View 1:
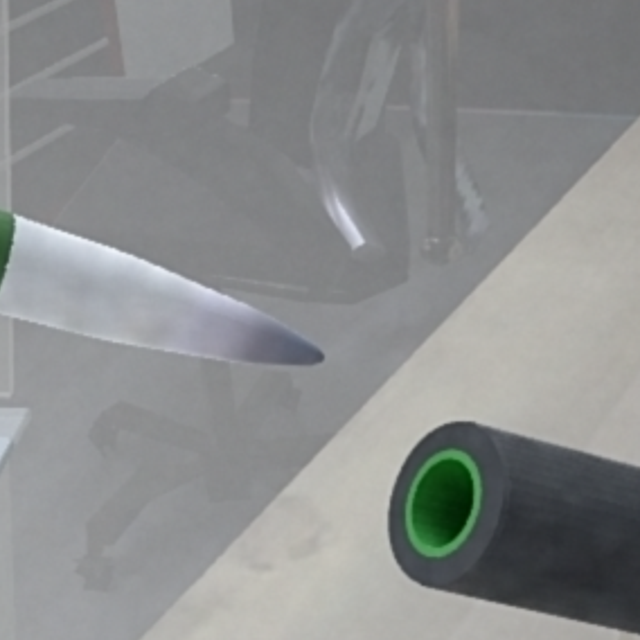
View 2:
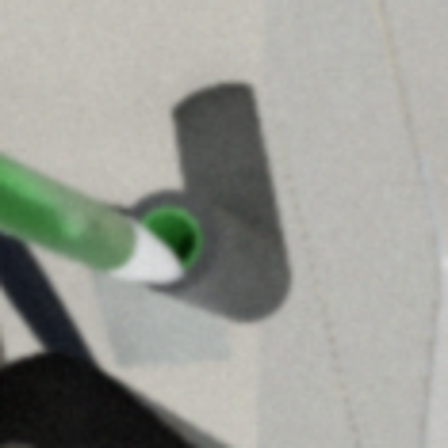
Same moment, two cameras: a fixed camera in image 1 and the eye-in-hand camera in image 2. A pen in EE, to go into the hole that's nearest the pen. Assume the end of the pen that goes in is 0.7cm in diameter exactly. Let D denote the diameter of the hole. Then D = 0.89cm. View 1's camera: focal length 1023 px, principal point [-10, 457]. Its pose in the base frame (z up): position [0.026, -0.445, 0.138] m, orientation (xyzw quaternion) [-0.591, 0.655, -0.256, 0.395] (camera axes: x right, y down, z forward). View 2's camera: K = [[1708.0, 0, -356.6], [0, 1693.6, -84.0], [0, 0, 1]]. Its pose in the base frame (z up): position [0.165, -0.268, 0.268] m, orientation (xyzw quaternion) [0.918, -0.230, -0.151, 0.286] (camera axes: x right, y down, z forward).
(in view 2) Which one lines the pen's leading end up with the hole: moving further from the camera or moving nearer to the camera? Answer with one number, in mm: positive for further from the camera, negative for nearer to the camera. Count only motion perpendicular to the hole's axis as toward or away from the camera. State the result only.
9.6

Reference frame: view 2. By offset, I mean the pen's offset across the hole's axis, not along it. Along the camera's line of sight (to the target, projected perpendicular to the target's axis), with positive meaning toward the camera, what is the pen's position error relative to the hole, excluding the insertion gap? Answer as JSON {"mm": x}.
{"mm": 9.6}

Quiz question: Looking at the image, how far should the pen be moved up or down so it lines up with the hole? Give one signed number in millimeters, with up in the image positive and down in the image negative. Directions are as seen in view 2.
+4.0 mm

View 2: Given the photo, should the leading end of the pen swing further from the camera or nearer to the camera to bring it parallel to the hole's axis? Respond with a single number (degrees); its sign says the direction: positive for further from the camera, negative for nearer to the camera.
-1

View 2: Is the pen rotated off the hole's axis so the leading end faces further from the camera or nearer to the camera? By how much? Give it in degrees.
1° further
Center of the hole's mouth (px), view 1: [441, 503]
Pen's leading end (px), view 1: [322, 358]
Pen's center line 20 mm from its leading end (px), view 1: [124, 299]
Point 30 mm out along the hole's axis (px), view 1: [161, 434]
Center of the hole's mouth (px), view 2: [168, 240]
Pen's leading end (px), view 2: [178, 273]
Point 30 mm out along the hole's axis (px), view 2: [99, 208]
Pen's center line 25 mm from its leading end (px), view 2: [122, 247]
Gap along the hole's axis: 16.6 mm
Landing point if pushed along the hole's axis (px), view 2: [213, 288]
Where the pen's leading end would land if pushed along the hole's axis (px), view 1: [473, 399]

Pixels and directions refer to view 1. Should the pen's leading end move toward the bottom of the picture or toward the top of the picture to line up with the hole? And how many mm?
10.4 mm down

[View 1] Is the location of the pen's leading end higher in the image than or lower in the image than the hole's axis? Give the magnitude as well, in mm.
10.4 mm higher
